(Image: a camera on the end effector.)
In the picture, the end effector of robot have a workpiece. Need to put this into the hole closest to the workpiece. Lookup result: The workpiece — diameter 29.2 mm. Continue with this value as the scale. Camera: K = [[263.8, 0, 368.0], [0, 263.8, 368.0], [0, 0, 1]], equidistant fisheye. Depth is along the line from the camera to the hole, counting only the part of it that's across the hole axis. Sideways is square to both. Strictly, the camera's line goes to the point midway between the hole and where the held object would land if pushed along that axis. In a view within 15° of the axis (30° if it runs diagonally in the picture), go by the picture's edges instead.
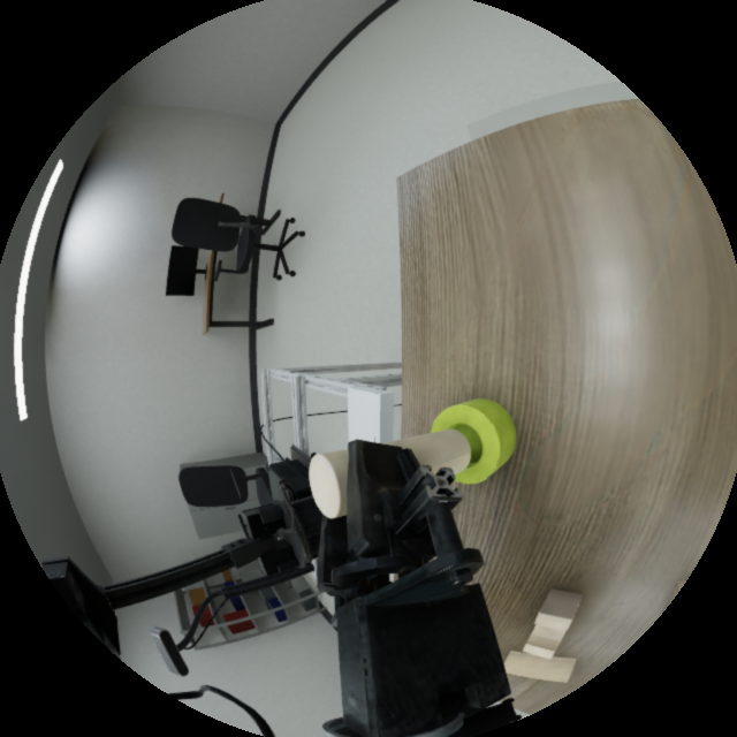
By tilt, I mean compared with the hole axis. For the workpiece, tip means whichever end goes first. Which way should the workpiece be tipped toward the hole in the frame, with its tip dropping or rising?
rising
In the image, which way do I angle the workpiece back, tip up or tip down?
Tip up
